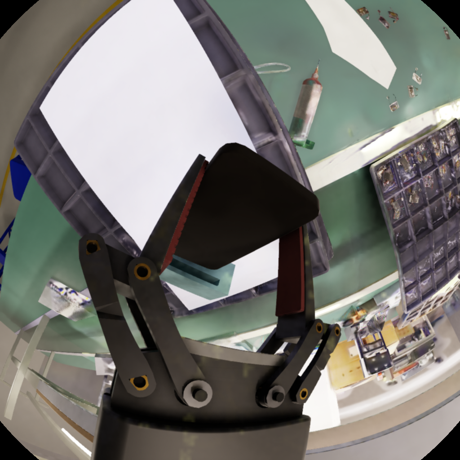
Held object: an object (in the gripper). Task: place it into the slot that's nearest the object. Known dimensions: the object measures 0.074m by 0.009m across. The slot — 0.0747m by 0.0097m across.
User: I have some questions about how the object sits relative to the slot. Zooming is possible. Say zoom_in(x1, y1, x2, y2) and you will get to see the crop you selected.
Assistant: zoom_in(80, 120, 330, 370)
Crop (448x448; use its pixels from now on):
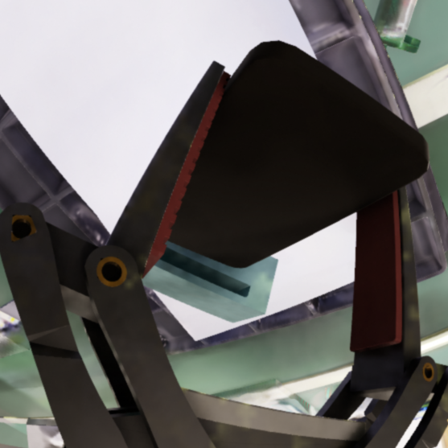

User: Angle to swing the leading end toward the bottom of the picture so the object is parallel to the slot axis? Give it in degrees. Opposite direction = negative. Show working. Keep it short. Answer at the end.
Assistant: Leading end at x=191, y=244
50 mm back along its center line: x=222, y=218
If it were straight, that would be at x=223, y=216
The difference has a component of 2.3 px toward the bottom of the picture
At about 1.75 px/mm, that's 2.3 / 1.75 = 1.3 mm
Its rear end leans asin(1.3 / 50) = 1° that way, so its leading end points toward the top of the picture
So: 1

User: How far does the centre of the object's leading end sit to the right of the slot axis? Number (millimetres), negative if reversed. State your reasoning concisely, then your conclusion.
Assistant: Leading end at x=191, y=244, slot at x=200, y=270
Gap along the axis ≈ 11.2 mm
Pushed straight in, it lands at x=185, y=249
Its miss has a component of 16.5 px to the left
Scale that way ≈ 1.44 px/mm
Offset = 16.5 / 1.44 = 11.5 mm
So: -11.5

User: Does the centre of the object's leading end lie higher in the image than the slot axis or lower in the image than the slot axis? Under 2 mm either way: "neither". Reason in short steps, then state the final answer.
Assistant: Leading end at x=191, y=244, slot at x=200, y=270
Gap along the axis ≈ 11.2 mm
Pushed straight in, it lands at x=185, y=249
Its miss has a component of 17.9 px toward the top of the picture
Scale that way ≈ 1.44 px/mm
Offset = 17.9 / 1.44 = 12.4 mm
So: Higher

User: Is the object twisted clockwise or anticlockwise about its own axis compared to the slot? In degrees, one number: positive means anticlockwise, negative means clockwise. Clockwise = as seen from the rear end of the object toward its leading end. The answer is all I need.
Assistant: 3

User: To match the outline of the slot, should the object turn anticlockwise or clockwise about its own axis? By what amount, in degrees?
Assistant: 3 deg clockwise

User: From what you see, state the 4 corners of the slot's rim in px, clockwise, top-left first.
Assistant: x=152, y=240, x=250, y=285, x=247, y=298, x=146, y=252
